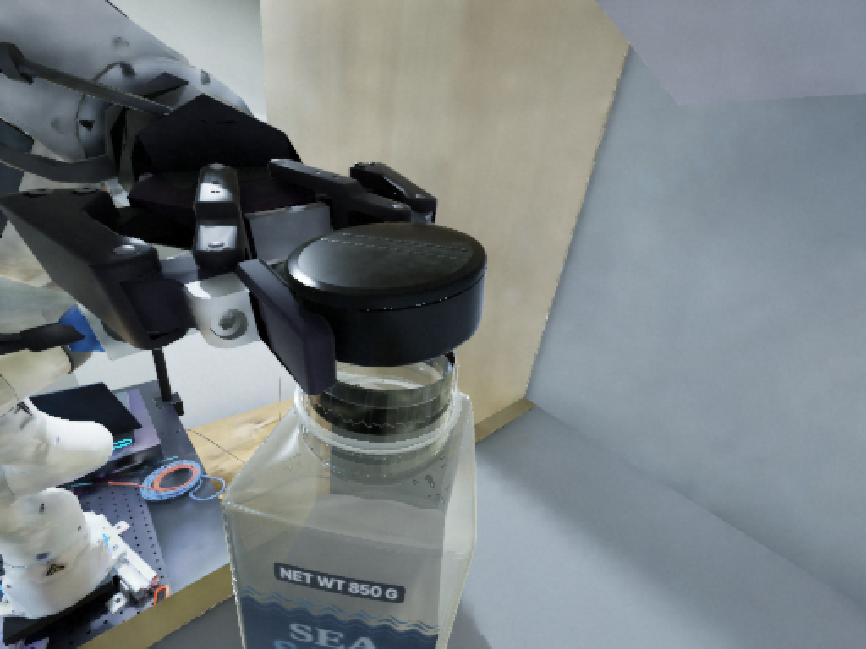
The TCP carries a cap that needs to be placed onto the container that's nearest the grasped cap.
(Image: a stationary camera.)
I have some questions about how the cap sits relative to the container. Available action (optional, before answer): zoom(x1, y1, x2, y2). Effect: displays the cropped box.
zoom(230, 230, 540, 540)
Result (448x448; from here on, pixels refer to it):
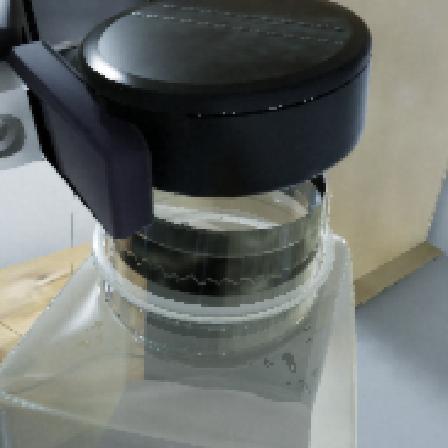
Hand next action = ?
Tilt the cap's back end 10 deg to the right and 10 deg further from the camera, pivoting on its lower end. Move the cap 1.4 mm to the left. Then slide it straight on.
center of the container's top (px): (224, 171)
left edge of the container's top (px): (110, 161)
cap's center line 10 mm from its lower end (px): (232, 73)
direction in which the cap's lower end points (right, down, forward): [0.01, 0.83, 0.56]
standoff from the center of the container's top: 13.6 mm
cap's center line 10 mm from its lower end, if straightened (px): (241, 70)
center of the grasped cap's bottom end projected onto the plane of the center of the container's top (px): (231, 171)
